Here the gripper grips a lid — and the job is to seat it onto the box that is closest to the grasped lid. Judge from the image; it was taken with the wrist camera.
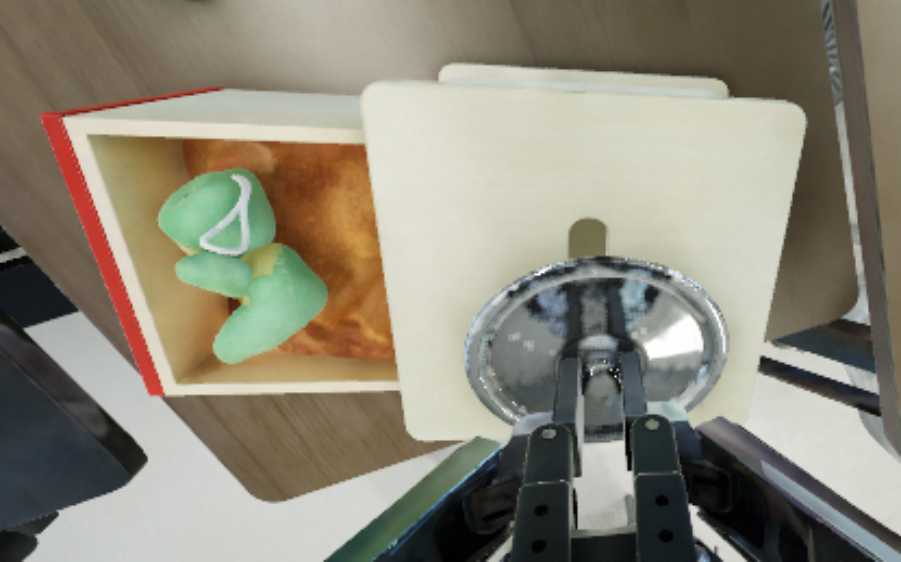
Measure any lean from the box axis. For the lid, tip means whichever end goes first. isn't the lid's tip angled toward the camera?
yes
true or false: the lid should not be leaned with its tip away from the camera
false
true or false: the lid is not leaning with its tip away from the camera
true
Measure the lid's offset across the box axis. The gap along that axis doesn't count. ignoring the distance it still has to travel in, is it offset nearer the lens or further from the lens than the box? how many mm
further from the lens, 22 mm
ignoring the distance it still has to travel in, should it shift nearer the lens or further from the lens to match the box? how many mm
nearer the lens, 22 mm
